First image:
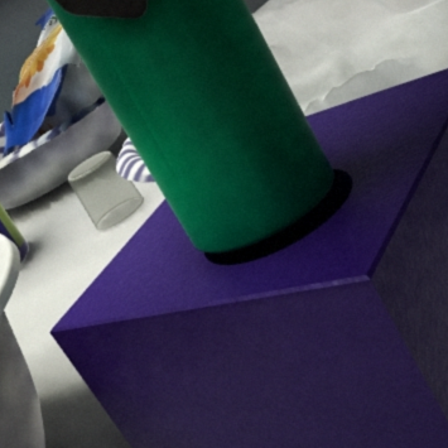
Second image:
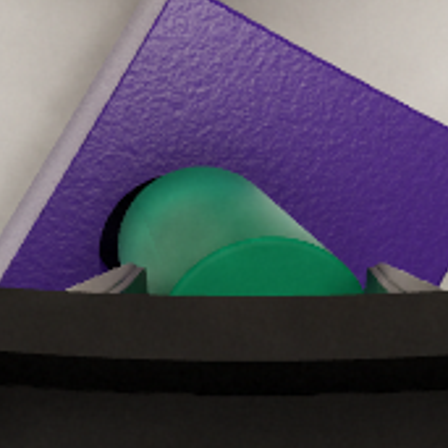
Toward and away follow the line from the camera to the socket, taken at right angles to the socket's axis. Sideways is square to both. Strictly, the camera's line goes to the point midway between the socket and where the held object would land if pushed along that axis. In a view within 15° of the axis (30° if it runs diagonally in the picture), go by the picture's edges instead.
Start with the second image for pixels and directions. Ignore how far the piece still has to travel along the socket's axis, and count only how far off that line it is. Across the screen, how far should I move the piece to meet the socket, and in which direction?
3.4 mm to the left
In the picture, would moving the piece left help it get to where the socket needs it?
Yes
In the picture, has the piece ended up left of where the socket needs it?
No
